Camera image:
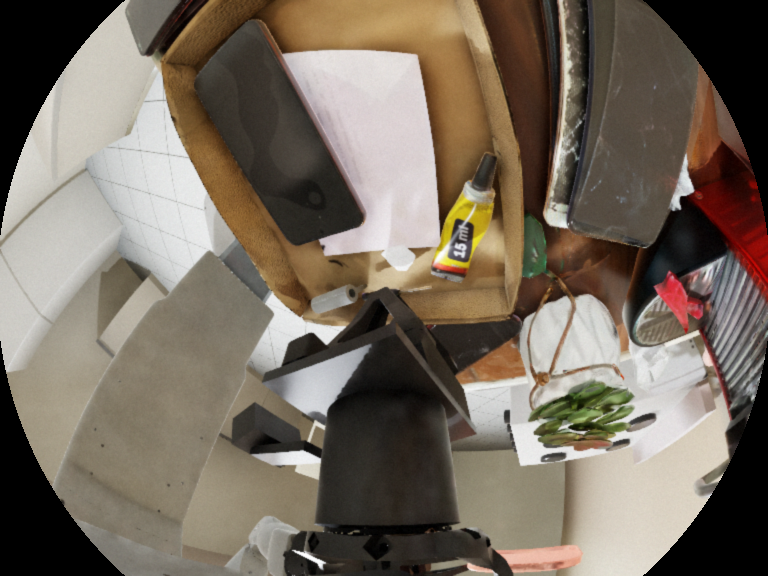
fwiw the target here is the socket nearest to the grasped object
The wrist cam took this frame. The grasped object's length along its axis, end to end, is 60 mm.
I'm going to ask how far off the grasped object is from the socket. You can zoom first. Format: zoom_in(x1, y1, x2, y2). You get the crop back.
zoom_in(300, 250, 400, 350)
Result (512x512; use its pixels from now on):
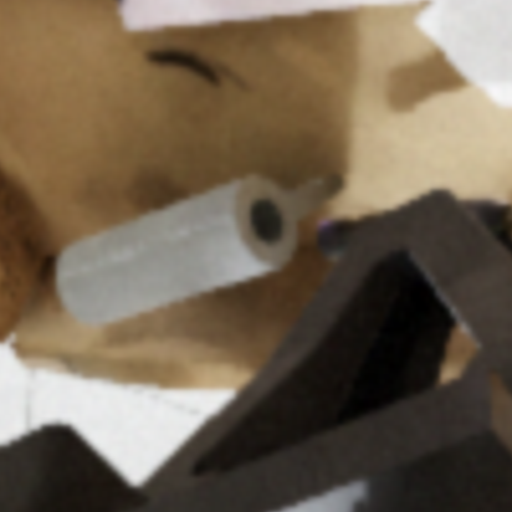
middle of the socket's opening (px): (266, 220)
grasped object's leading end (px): (328, 239)
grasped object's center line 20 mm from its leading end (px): (430, 225)
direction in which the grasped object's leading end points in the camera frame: [-0.79, 0.12, 0.60]
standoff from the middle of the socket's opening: 4.8 mm
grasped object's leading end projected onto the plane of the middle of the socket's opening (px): (304, 247)
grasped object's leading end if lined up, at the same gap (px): (290, 212)
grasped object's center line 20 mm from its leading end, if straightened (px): (432, 205)
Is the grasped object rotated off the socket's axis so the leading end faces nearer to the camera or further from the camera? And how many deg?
5.7° further
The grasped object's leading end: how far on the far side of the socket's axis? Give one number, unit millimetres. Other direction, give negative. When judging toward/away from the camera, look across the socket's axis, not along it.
+6.9
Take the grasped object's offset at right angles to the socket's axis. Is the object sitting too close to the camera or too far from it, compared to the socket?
Too far
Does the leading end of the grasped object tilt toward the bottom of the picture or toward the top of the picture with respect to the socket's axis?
up
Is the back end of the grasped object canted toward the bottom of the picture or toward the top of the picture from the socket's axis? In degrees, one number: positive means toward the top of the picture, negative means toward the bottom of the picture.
-7.9
